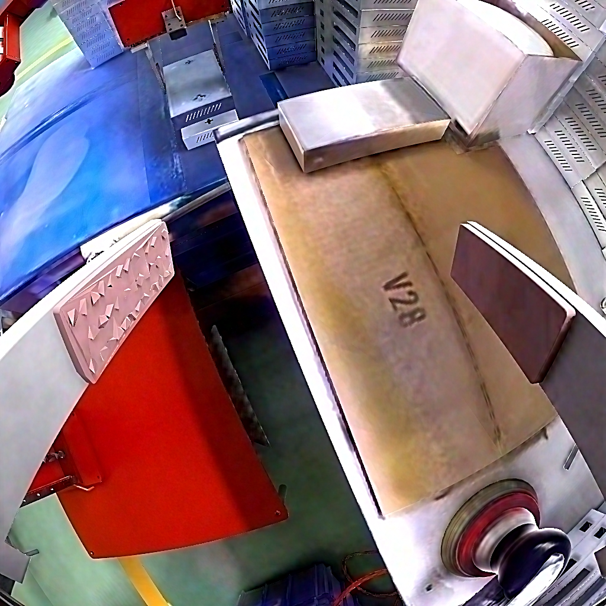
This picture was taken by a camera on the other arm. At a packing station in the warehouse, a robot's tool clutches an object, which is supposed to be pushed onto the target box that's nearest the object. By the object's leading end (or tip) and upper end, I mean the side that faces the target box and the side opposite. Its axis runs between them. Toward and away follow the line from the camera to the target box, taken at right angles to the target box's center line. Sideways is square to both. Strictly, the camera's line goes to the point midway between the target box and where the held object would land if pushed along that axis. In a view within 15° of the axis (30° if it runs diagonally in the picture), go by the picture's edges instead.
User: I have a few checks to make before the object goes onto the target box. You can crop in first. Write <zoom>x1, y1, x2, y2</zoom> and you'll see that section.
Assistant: <zoom>140, 20, 300, 180</zoom>
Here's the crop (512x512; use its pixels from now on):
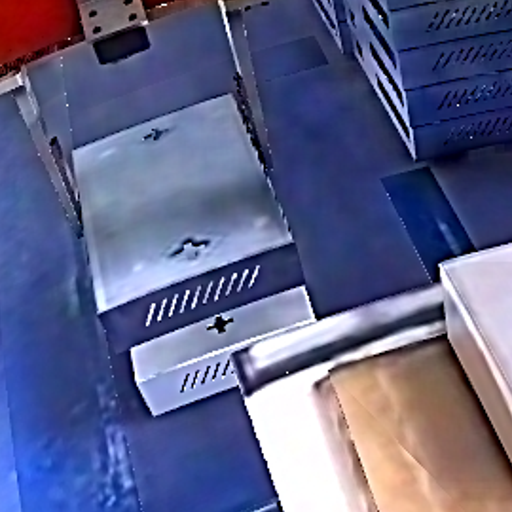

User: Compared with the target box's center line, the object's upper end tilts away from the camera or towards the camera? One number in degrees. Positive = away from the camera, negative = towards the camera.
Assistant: 2.4

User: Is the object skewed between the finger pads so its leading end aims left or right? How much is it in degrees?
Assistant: 0.5° right

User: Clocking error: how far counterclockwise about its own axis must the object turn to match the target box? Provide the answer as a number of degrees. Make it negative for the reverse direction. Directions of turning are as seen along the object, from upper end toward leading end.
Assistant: -1.8

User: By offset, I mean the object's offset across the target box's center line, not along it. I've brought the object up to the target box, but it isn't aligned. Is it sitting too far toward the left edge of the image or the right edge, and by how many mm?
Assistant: The left edge, 3.2 mm

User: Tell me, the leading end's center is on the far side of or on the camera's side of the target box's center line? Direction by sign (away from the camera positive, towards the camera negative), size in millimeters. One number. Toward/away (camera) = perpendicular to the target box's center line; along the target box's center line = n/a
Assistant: -6.6

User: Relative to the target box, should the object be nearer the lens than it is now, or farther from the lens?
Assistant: Farther

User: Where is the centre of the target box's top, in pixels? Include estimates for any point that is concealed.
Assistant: (200, 253)

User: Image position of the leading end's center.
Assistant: (183, 227)

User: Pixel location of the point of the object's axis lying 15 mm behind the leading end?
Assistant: (176, 206)

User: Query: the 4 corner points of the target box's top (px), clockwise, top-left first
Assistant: (106, 204), (258, 151), (316, 319), (135, 383)

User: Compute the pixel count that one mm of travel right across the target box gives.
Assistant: 1.9

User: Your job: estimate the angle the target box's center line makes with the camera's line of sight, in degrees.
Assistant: 52.1

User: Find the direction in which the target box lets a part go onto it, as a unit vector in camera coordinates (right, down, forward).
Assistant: [0.02, 0.19, 0.98]

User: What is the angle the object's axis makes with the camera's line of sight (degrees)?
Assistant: 56.2

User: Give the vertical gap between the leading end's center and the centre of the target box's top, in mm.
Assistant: 26.4

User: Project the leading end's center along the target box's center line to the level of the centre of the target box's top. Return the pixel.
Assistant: (197, 262)

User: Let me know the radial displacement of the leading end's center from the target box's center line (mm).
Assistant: 7.4
